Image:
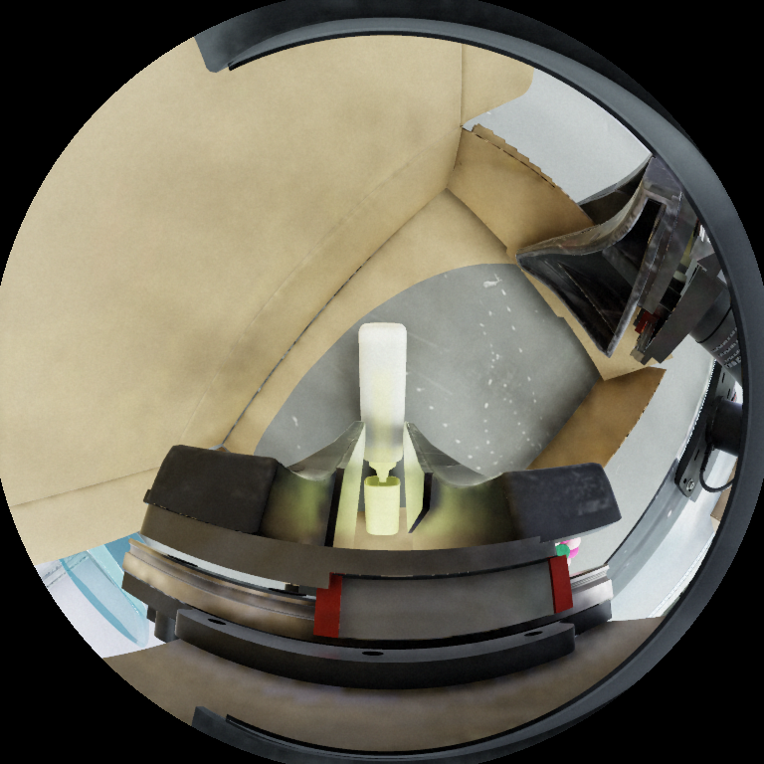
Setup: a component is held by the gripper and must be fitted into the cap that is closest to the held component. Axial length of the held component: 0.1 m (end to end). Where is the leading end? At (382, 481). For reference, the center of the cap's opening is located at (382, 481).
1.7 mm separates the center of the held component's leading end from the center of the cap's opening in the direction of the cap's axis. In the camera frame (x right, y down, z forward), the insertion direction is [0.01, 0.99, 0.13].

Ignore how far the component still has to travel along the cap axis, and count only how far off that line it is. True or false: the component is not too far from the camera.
True
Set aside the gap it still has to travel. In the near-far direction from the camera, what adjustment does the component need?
Move it farther from the camera.
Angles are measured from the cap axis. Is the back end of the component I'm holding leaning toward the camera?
Yes.
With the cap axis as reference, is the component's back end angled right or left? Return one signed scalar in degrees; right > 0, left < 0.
0
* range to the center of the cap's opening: 18.3 cm
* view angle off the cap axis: 62°
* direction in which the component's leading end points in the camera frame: [0.00, 0.92, 0.40]
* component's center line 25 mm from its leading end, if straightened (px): (382, 446)
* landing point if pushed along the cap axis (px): (382, 483)
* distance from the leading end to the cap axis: 3.6 mm
